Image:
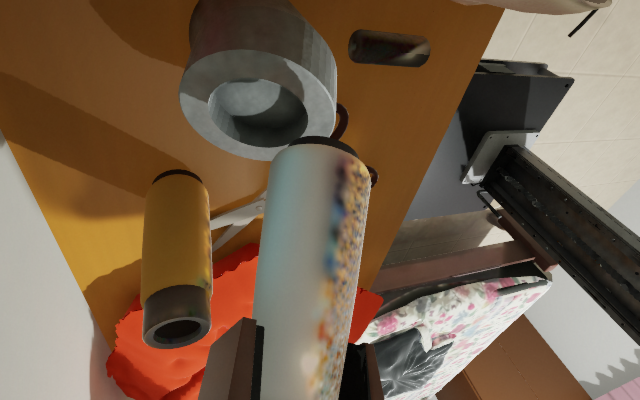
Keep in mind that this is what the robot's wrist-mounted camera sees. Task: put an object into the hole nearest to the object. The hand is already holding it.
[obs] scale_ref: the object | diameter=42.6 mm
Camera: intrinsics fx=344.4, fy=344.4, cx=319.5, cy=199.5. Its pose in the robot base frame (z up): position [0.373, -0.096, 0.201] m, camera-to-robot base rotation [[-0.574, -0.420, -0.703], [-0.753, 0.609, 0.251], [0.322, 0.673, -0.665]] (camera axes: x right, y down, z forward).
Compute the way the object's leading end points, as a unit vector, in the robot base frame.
[0.01, -0.54, -0.84]
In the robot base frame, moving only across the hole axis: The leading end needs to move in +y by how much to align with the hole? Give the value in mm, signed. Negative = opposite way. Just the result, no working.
22.4
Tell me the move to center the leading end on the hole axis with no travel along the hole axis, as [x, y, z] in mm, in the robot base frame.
[17.7, 22.4, -11.0]
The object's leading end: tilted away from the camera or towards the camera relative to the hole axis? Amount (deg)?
5 degrees towards
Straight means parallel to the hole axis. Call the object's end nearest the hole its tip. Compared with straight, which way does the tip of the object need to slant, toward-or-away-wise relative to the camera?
Away from the camera
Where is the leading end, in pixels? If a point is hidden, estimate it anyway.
[322, 156]
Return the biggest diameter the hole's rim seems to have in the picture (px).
102
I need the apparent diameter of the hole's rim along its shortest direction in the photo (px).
67
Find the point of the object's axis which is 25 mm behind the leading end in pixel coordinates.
[315, 209]
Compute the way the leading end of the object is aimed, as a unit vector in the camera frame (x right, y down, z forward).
[0.12, -0.90, 0.42]
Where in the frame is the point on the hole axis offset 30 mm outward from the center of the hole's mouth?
[249, 170]
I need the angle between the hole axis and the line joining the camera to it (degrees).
49
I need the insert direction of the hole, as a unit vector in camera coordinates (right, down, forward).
[0.04, -0.87, 0.49]
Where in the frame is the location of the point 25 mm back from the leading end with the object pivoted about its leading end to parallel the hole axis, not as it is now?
[320, 208]
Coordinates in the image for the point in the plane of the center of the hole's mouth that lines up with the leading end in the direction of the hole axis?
[324, 119]
